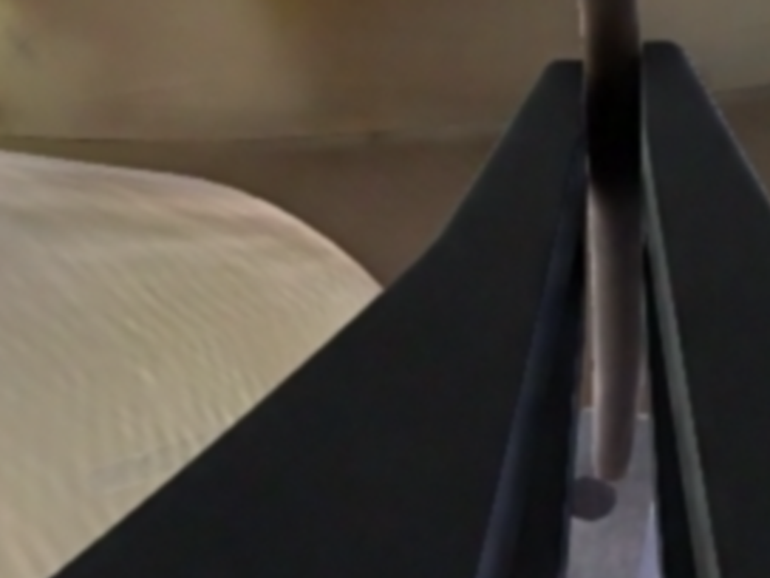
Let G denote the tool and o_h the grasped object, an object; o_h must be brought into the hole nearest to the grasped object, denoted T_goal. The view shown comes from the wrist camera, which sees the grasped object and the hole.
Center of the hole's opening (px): [588, 498]
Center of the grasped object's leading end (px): [612, 472]
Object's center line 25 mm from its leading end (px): [610, 384]
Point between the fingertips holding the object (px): [613, 103]
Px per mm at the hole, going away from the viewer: 6.5
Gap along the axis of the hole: 1.4 mm
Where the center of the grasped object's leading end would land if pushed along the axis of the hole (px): [613, 477]
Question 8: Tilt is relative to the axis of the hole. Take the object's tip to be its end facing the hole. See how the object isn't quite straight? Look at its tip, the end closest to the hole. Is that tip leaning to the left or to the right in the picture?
Left
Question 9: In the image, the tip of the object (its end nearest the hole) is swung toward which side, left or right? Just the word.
left
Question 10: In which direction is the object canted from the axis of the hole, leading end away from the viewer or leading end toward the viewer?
Away
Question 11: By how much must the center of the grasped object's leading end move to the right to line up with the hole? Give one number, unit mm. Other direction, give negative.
-3.6
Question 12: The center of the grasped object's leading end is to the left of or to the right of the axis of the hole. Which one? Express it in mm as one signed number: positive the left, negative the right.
-3.6
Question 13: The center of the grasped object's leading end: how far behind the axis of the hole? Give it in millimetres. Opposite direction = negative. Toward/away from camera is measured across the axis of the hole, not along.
2.6
